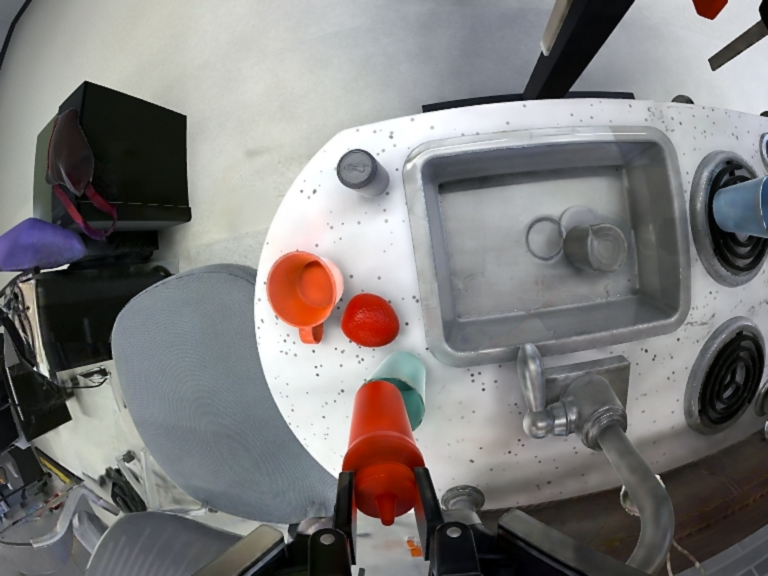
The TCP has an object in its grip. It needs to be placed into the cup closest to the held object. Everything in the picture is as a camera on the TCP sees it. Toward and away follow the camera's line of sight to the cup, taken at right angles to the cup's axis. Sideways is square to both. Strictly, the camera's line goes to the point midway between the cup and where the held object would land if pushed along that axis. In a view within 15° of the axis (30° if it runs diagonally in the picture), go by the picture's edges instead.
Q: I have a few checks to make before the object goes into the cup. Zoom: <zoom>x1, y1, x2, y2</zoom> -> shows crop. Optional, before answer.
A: <zoom>260, 260, 490, 490</zoom>
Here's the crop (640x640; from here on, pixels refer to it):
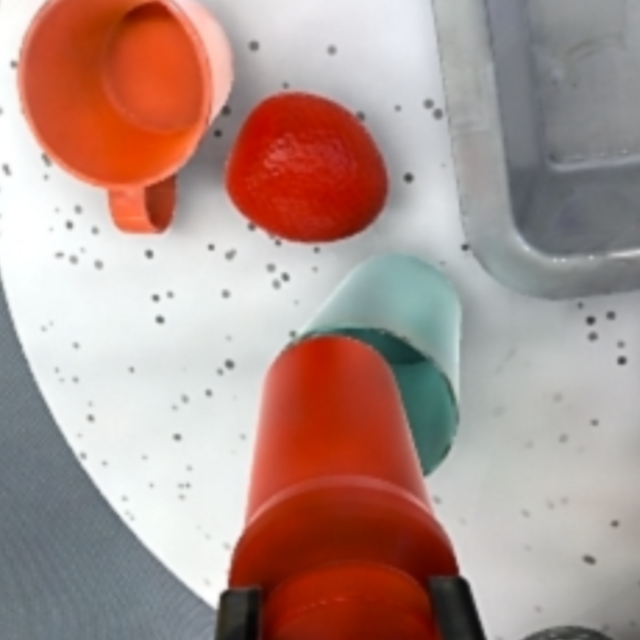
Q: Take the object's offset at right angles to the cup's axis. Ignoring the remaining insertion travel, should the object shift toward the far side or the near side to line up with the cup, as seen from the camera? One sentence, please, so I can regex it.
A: It should shift toward the far side.
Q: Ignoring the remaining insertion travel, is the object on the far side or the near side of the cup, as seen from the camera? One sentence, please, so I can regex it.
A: It is on the near side.
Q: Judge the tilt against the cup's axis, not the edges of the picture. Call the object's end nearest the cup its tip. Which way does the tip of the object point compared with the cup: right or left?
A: Left
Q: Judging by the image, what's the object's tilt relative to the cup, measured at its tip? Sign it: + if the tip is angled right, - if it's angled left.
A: -13°
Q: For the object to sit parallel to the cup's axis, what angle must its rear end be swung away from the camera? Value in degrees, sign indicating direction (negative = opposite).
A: 5
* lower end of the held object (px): (329, 393)
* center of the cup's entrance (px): (358, 413)
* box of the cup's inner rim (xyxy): [267, 329, 451, 491]
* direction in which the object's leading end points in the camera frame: [-0.05, -0.14, 0.99]
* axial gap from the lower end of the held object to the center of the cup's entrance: 9 mm
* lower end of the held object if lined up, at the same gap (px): (351, 431)
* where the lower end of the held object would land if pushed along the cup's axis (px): (337, 377)
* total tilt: 14 degrees
